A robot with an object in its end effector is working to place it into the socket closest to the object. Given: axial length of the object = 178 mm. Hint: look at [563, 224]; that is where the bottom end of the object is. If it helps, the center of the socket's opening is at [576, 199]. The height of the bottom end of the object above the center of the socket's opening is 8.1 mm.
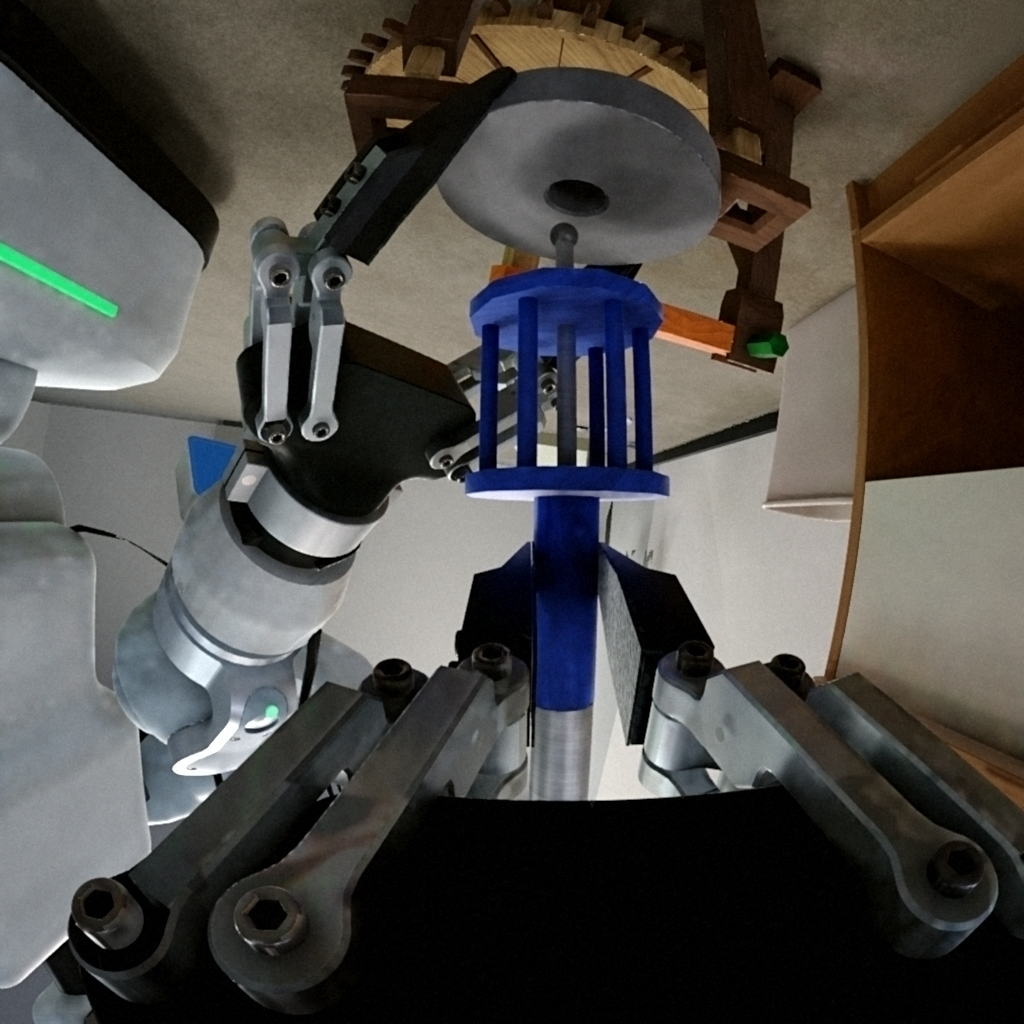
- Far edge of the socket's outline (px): [573, 215]
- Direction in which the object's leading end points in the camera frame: [0.01, -1.00, 0.02]
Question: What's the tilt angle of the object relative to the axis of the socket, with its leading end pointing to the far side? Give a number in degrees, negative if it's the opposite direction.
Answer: 0
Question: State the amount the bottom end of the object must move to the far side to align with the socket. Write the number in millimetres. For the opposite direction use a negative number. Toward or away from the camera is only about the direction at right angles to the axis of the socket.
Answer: -2
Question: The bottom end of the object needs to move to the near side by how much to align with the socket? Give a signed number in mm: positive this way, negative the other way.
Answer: 2
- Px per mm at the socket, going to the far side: 2.0
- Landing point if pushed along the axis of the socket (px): [567, 202]
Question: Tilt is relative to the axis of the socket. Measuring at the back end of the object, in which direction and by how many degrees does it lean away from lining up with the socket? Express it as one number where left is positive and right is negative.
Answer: -8°
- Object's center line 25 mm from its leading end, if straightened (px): [551, 302]
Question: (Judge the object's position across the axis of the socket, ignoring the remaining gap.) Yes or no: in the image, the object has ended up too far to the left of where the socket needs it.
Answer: Yes
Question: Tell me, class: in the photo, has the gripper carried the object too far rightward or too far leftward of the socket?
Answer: It has carried it too far leftward.
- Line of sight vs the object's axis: 57°
